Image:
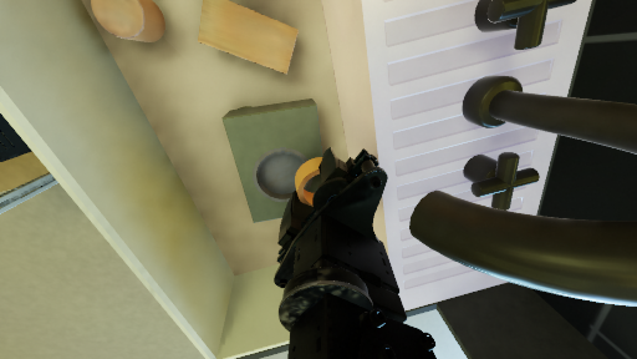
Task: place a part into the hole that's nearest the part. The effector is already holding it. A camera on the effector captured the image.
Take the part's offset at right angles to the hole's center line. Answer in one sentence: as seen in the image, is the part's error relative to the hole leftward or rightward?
Its error is rightward.
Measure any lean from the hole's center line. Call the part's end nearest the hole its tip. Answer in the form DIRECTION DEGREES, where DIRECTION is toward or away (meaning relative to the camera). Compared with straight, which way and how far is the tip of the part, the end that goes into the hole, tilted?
toward 12
